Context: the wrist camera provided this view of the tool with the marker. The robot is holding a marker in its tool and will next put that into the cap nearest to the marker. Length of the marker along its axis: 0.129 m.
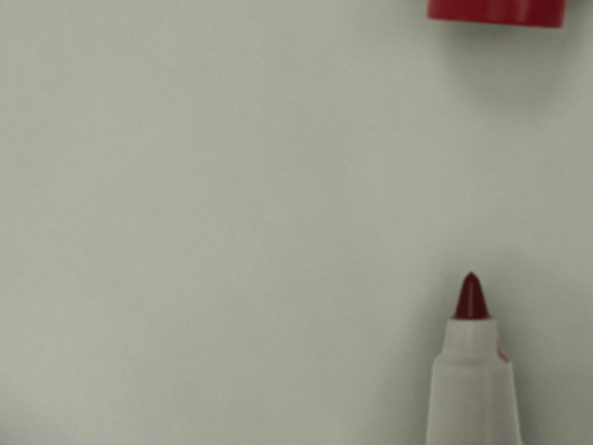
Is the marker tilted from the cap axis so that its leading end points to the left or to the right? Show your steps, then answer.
Leading end at [471, 270]
20 mm back along its center line: [472, 417]
If it were straight, that would be at [462, 402]
The difference has a component of 10.7 px to the right
At about 7.1 px/mm, that's 10.7 / 7.1 = 1.5 mm
Its rear end leans asin(1.5 / 20) = 4° that way, so its leading end points to the left
Answer: left

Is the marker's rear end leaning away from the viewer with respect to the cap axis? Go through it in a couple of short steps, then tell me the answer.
Leading end at [471, 270]
20 mm back along its center line: [472, 417]
If it were straight, that would be at [462, 402]
The difference has a component of 18.5 px toward the viewer
At about 3.61 px/mm, that's 18.5 / 3.61 = 5.1 mm
Its rear end leans asin(5.1 / 20) = 15° that way, so its leading end points away from the viewer
Answer: no

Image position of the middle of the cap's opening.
[494, 23]

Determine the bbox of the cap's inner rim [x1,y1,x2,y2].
[433, 19, 555, 29]

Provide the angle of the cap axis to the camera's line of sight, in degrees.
90

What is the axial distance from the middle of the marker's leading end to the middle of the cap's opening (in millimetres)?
32.2

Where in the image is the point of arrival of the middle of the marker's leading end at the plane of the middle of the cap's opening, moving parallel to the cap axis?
[490, 23]

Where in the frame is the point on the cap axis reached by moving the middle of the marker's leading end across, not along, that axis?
[474, 287]
